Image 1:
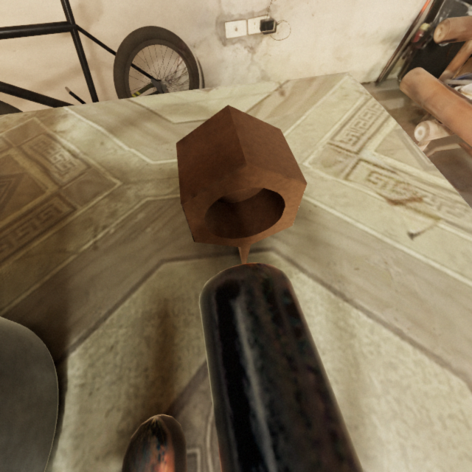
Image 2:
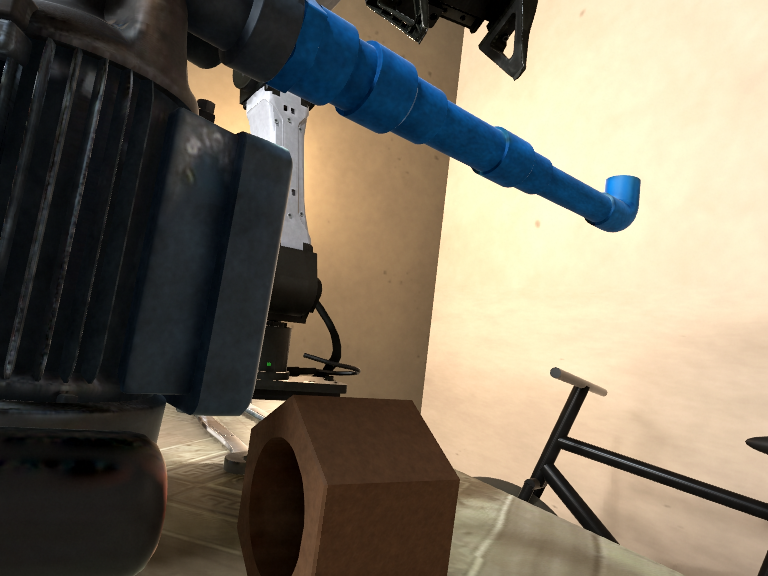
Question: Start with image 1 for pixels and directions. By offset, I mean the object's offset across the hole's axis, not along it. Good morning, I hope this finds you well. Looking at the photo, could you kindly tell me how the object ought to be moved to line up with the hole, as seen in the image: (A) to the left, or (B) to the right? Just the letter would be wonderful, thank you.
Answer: B

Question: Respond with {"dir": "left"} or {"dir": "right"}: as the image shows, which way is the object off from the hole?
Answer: {"dir": "left"}

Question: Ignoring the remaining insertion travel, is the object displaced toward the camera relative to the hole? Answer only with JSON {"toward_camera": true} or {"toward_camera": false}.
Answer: {"toward_camera": true}

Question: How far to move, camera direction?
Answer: 1.0 mm away from the camera.

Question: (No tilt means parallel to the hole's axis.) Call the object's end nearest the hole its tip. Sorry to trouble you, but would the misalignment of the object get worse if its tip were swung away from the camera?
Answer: Yes

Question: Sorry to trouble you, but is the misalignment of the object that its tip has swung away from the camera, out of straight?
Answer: Yes

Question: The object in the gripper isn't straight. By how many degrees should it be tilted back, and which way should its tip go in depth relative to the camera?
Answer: 2°, tip toward the camera
